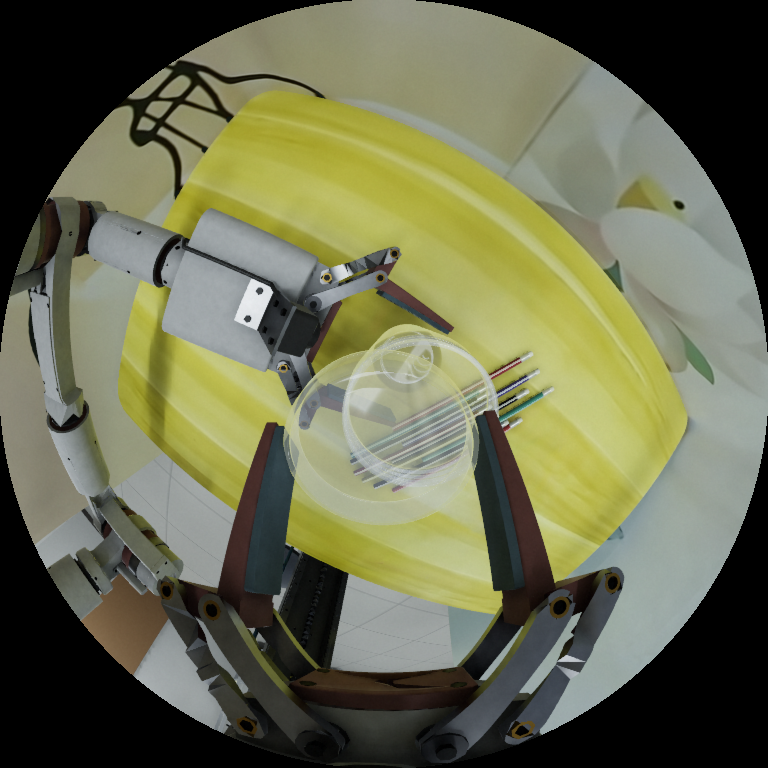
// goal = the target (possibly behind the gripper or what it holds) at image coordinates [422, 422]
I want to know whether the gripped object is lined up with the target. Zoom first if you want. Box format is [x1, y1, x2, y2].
[190, 230, 540, 580]
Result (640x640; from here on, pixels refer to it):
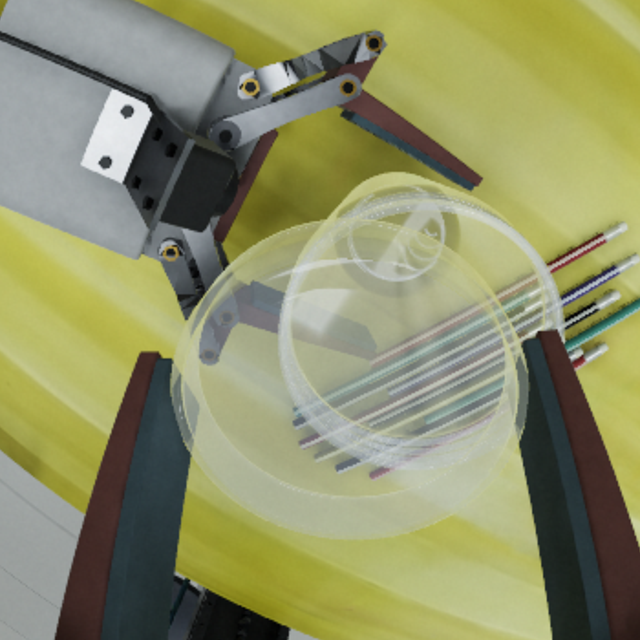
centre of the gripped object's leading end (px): (350, 383)
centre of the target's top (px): (424, 351)
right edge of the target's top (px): (566, 342)
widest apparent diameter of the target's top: 289 px
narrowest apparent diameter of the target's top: 266 px
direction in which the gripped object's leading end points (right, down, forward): [0.03, -0.32, 0.95]
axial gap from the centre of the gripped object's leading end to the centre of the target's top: 5.2 mm
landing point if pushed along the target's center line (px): (351, 372)
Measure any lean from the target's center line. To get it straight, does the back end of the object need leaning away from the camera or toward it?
Toward the camera
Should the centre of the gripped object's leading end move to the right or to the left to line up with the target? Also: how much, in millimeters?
right, 16.5 mm
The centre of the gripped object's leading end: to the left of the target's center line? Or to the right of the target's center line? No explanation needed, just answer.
left
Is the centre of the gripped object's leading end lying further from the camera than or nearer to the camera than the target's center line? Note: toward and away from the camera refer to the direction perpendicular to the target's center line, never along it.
further
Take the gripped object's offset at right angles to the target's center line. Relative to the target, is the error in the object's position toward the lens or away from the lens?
Away from the lens
